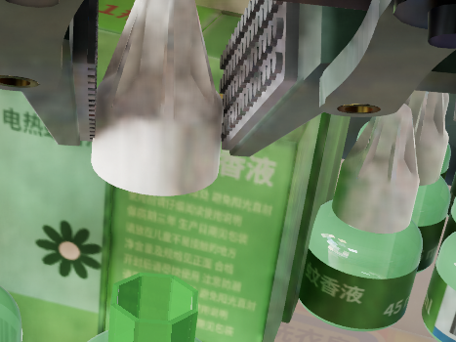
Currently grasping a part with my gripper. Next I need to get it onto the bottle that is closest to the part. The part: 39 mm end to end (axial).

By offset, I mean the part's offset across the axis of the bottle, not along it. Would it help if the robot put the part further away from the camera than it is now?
No

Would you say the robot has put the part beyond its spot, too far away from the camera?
Yes

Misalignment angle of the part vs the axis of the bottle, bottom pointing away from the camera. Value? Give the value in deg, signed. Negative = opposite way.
1

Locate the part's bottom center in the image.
[155, 165]

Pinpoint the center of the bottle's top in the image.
[155, 297]

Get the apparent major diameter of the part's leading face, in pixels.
127

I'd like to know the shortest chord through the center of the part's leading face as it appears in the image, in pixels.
59

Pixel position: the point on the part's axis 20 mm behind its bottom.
[161, 78]

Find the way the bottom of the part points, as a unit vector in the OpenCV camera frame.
[-0.17, 0.81, 0.56]

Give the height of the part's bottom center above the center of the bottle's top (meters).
0.0335

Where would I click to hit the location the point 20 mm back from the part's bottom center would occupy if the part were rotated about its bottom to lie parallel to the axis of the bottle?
[163, 77]

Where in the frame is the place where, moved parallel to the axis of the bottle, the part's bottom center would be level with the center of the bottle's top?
[145, 291]

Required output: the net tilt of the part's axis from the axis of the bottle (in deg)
1
